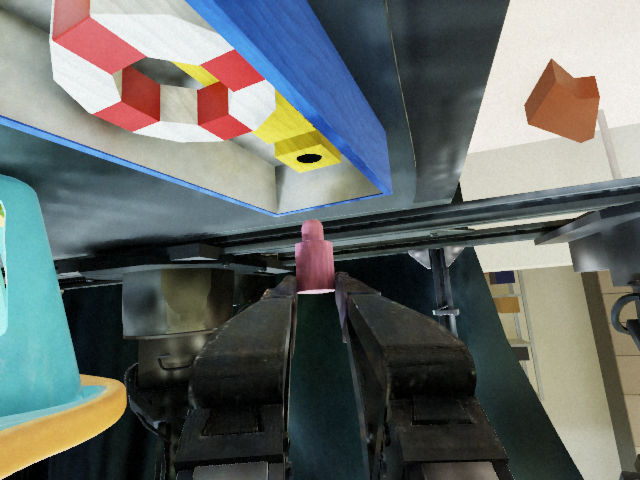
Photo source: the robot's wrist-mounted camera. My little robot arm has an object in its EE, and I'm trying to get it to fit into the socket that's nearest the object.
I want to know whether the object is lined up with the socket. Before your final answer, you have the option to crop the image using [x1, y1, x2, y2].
[170, 80, 400, 310]
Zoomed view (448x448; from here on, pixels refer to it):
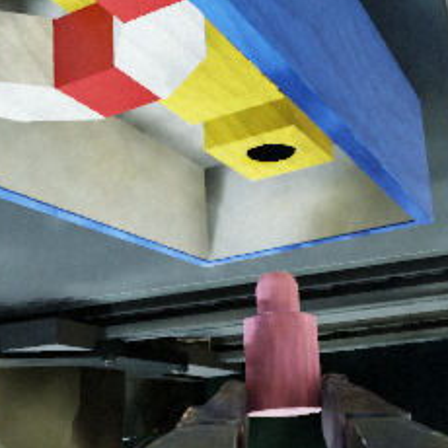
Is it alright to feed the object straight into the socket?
No. Tilt the object's back end 4° to the far side, pivoting on its leading end. Move the object 0.9 mm right and 15.1 mm to the near side. Then slide it straight in.
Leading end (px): (276, 276)
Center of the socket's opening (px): (271, 156)
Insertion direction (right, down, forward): [-0.07, -0.98, 0.17]
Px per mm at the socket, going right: 4.4
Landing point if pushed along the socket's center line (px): (269, 181)
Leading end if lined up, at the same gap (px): (278, 260)
